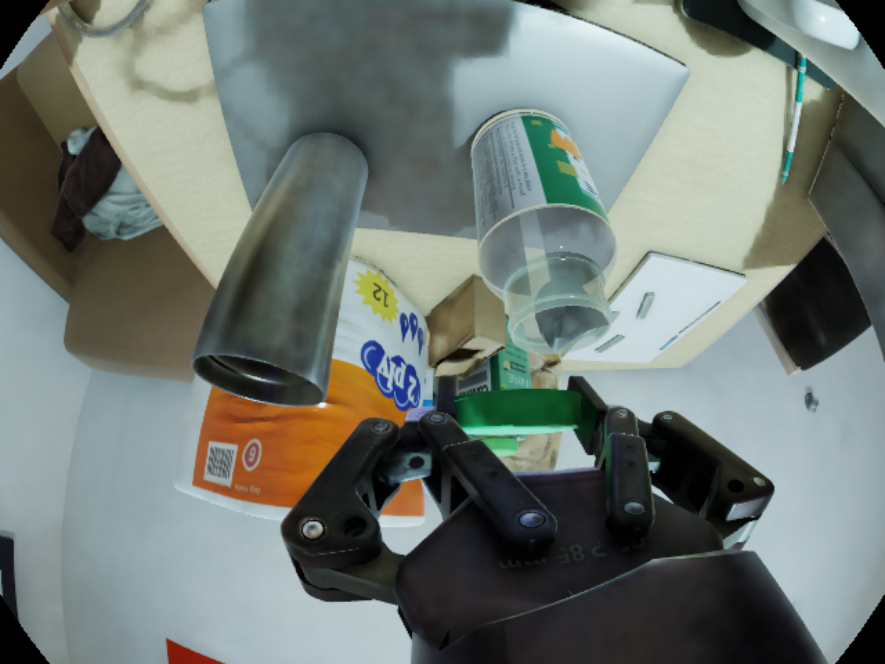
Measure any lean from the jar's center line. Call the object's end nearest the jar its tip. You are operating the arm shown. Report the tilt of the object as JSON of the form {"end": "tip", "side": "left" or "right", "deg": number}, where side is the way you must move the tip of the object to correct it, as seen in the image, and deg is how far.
{"end": "tip", "side": "left", "deg": 2}

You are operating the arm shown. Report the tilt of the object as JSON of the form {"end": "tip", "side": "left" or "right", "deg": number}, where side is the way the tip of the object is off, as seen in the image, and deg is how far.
{"end": "tip", "side": "right", "deg": 2}

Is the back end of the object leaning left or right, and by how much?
Left, 2°

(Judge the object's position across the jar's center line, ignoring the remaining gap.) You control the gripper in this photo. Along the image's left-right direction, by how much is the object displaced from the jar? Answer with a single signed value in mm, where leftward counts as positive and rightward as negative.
+25.2 mm

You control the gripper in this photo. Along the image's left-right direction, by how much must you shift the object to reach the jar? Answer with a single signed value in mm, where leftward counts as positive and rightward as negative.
-25.2 mm

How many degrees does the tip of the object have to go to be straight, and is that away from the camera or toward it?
9°, away from the camera

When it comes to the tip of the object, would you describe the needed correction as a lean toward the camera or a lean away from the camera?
Away

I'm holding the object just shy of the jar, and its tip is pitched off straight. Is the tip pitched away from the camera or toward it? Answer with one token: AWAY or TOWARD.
TOWARD
